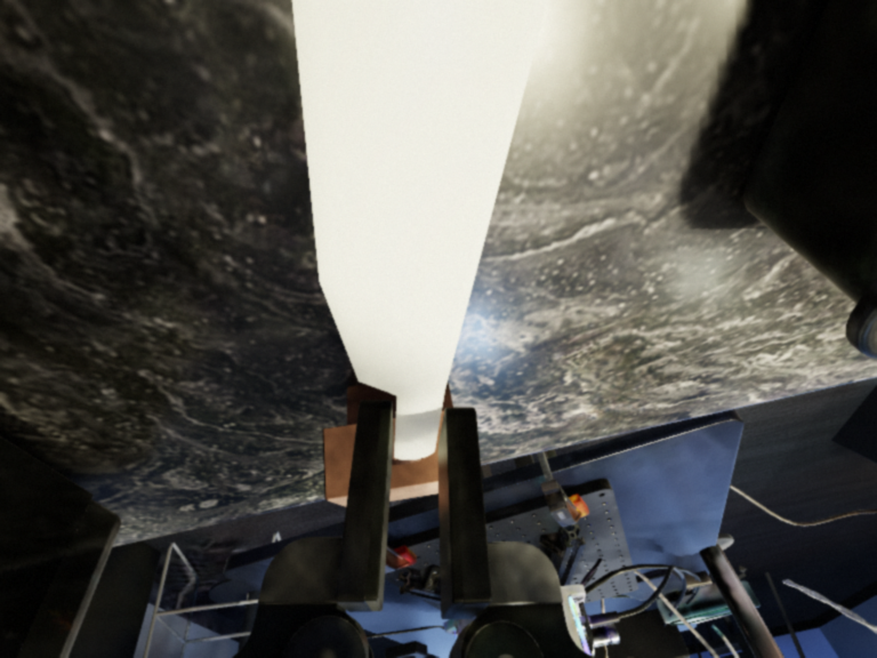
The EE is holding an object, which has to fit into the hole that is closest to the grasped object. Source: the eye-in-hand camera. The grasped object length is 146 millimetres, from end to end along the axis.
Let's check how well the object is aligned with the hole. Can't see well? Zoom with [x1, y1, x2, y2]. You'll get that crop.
[360, 390, 480, 510]
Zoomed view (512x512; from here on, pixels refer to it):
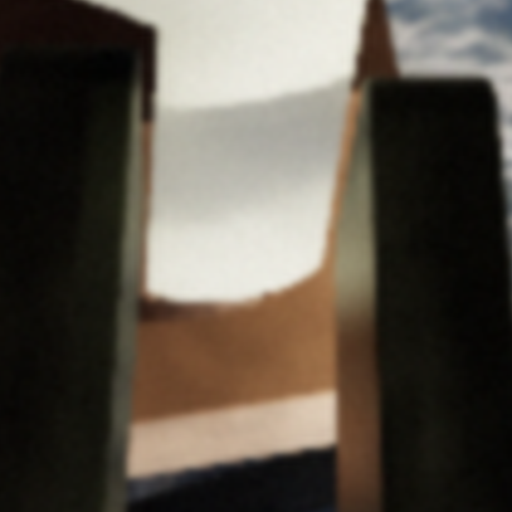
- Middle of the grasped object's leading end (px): (235, 291)
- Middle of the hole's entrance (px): (189, 303)
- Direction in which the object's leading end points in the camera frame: [-0.04, 0.44, 0.90]
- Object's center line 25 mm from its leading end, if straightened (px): (211, 225)
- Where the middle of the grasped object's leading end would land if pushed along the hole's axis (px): (247, 321)
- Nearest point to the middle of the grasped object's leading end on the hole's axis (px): (173, 271)
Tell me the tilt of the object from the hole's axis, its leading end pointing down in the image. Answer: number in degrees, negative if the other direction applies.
0
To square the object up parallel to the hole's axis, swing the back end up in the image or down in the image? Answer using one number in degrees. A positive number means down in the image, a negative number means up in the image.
0
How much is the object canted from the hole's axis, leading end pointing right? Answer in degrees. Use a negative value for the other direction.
-3
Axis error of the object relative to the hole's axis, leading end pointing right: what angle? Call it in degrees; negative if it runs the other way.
-3
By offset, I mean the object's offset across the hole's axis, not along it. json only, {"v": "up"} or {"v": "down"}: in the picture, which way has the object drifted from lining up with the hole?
{"v": "down"}
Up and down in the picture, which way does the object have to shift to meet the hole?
Up
